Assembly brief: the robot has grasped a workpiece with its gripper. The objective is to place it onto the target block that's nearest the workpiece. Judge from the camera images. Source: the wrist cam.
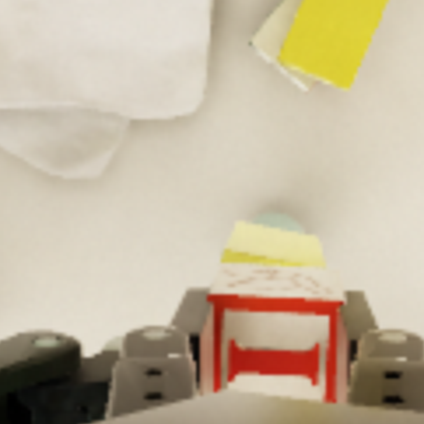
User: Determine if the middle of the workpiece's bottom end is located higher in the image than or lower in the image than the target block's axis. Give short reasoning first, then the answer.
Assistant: Leading end at [277, 322], target block at [265, 310]
Gap along the axis ≈ 19.5 mm
Pushed straight on, it lands at [277, 304]
Its miss has a component of 6.0 px up in the image
Scale that way ≈ 3.51 px/mm
Offset = 6.0 / 3.51 = 1.7 mm
=> Higher
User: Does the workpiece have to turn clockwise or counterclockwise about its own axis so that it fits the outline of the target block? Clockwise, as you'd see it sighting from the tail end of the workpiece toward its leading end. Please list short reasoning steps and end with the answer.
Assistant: Across its leading end, its midline runs from [218, 319] to [336, 325]
Matched to the target block, that would run from [219, 311] to [334, 334]
So it's rolled about 9° counterclockwise
=> Clockwise
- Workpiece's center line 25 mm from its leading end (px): [274, 355]
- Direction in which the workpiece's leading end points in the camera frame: [0.03, -0.16, 0.99]
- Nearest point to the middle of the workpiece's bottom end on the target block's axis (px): [263, 329]
